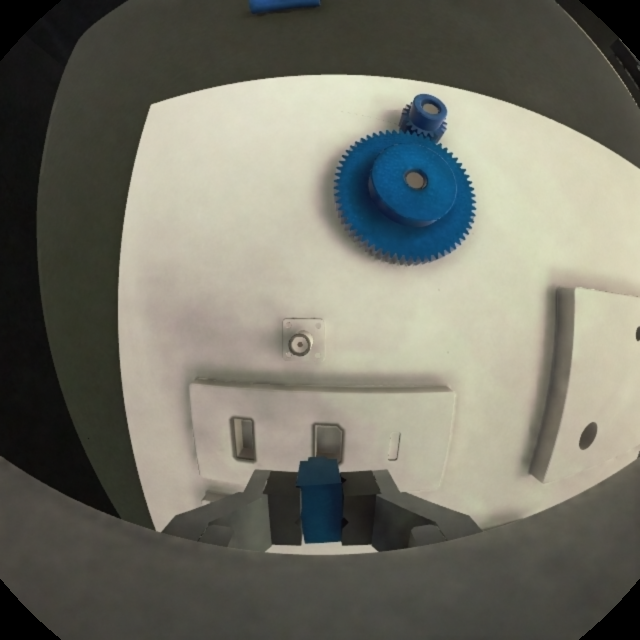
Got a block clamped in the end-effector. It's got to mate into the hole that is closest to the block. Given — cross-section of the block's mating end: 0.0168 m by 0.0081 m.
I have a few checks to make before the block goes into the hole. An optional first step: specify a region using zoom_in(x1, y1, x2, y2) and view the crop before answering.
zoom_in(230, 410, 380, 560)
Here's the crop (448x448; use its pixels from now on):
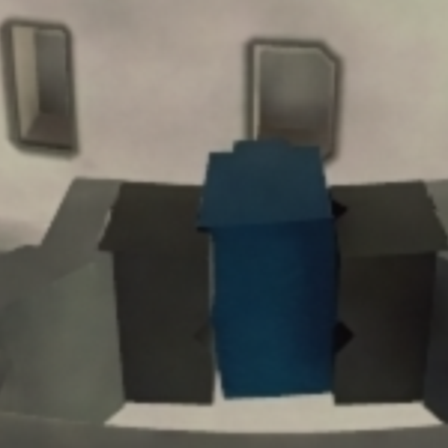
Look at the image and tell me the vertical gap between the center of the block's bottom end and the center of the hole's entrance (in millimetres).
22
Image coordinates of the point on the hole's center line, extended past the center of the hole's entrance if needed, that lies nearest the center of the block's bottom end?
(288, 193)
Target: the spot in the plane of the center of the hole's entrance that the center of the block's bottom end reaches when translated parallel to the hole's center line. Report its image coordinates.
(280, 115)
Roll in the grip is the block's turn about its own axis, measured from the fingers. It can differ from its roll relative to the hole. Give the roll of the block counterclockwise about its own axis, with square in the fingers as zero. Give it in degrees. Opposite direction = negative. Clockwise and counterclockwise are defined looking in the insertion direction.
5
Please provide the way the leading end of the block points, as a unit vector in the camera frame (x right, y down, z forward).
[-0.01, 0.09, 1.00]
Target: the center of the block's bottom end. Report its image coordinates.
(273, 199)
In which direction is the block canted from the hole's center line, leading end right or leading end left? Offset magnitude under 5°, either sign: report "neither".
neither
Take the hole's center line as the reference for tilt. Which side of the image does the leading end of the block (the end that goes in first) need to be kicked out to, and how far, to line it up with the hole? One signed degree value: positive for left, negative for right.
-3°
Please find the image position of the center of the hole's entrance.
(293, 109)
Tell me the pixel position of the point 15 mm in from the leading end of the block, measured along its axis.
(274, 261)
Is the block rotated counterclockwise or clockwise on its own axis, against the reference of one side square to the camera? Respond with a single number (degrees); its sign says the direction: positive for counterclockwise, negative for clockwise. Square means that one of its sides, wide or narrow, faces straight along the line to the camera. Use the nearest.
4
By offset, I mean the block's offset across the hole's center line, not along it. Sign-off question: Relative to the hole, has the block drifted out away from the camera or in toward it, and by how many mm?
Out away from the camera, 1 mm
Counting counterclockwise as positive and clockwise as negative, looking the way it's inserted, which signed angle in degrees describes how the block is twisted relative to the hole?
6°
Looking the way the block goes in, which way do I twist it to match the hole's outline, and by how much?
Clockwise, 6°
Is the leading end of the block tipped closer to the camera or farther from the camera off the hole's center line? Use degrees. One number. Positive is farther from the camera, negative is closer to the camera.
8
